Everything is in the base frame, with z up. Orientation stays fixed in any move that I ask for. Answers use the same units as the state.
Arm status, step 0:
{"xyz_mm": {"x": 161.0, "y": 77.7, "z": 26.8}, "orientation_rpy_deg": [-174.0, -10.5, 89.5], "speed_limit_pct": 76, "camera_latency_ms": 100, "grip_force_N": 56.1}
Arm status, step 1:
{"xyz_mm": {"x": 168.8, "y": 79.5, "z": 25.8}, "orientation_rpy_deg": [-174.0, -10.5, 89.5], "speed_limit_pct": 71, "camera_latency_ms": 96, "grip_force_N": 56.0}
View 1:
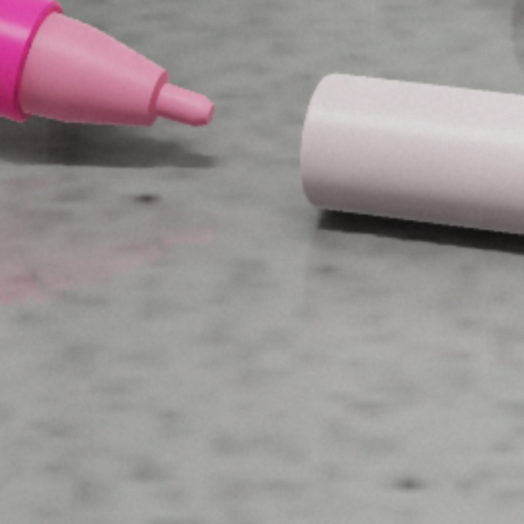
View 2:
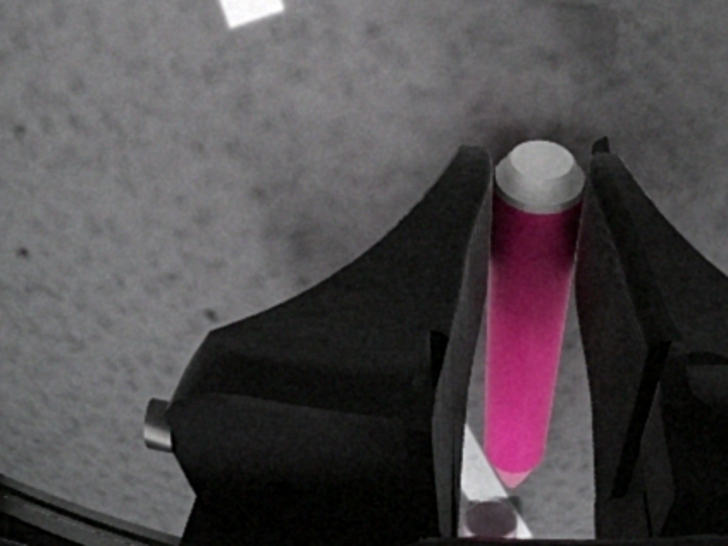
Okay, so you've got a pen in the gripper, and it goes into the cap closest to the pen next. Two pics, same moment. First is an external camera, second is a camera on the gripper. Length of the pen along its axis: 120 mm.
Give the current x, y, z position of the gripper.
{"x": 168.8, "y": 79.5, "z": 25.8}
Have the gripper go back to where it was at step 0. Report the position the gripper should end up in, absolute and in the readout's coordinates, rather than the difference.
{"x": 161.0, "y": 77.7, "z": 26.8}
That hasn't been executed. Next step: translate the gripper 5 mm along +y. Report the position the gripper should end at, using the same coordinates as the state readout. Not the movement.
{"x": 168.8, "y": 84.5, "z": 25.8}
